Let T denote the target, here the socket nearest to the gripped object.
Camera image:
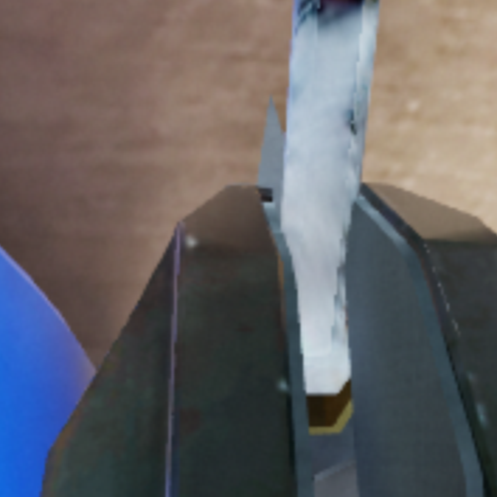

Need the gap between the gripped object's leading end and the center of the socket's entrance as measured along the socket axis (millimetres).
2.4 mm

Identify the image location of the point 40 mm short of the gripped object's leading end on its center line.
[335, 23]

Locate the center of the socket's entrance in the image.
[292, 383]

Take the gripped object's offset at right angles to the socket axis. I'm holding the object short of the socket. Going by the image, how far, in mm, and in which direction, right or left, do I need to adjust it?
1.6 mm, left

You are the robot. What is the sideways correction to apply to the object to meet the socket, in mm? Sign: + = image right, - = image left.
-1.6 mm

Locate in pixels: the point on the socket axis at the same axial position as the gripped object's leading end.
[292, 366]

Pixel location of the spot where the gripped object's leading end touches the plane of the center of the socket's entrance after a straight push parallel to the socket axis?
[307, 380]

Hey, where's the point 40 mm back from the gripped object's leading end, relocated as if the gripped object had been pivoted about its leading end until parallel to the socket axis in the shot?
[298, 19]

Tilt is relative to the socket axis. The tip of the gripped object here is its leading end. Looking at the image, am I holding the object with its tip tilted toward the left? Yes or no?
Yes

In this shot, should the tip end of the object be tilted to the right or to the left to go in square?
It should be tilted to the right.

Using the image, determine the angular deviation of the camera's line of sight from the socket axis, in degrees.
48.9°
